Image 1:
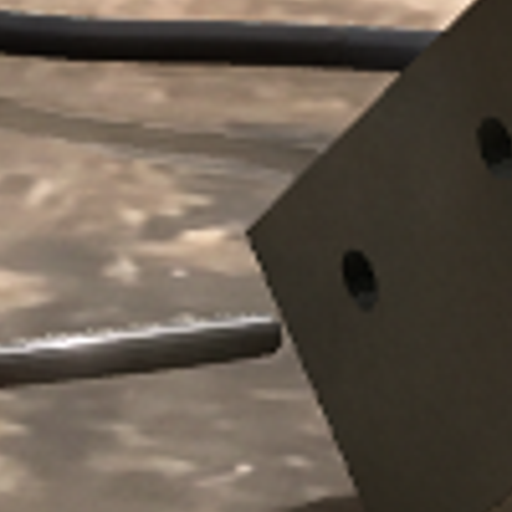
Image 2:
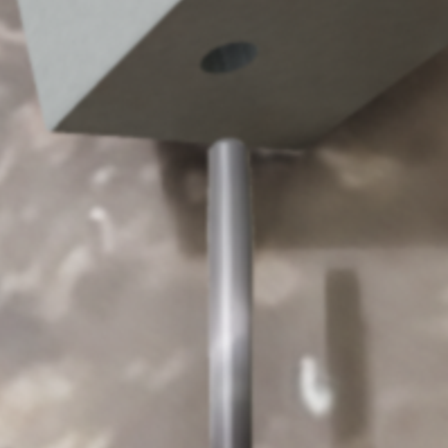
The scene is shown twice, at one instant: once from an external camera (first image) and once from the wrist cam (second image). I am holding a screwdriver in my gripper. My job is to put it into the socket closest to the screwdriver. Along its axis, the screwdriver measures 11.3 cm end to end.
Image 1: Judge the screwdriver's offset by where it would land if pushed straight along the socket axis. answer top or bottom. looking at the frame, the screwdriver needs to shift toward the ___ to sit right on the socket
top
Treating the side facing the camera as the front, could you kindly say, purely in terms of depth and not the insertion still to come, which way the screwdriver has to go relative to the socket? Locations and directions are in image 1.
Toward the front
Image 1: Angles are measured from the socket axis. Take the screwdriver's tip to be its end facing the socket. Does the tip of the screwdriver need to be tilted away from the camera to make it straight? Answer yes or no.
yes
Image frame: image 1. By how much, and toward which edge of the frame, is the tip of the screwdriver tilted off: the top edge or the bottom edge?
10° toward the bottom edge
